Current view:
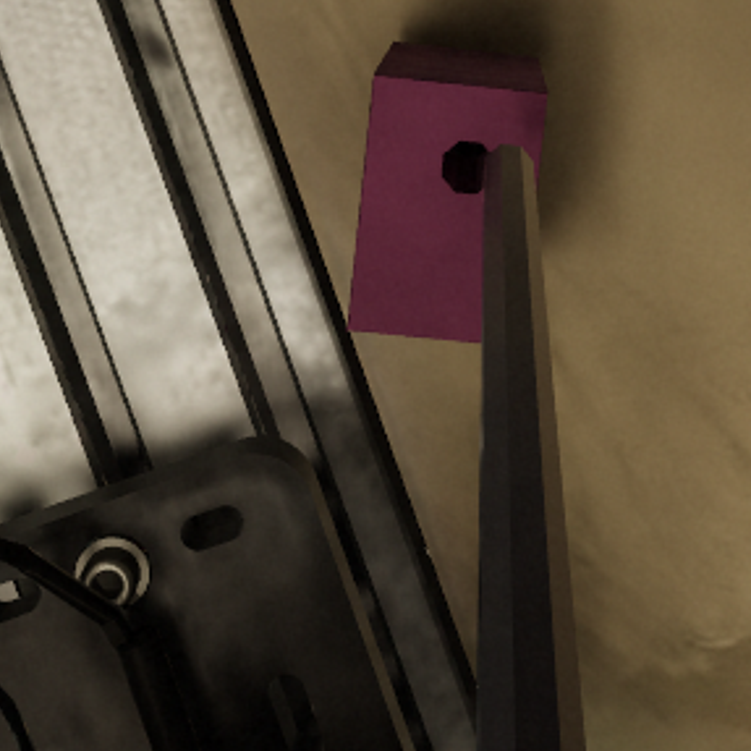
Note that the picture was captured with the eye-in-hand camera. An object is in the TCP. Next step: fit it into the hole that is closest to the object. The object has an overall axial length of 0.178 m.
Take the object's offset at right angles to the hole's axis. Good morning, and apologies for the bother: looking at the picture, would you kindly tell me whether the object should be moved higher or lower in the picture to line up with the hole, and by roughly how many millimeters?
Lower, by 2.7 mm
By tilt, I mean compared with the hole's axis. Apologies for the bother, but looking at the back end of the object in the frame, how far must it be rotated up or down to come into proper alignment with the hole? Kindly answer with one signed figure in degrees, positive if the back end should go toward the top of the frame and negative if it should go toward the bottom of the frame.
+7°
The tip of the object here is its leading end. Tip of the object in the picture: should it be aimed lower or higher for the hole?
lower
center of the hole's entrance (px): [468, 167]
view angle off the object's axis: 15°
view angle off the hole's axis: 9°
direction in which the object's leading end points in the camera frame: [-0.03, -0.17, 0.98]
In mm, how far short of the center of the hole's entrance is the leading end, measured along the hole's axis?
Hard to tell when looking along the axis: about 3 to 31 mm. A side view would help.
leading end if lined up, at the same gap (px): [466, 186]
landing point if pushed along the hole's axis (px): [506, 149]
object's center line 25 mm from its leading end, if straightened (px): [510, 197]
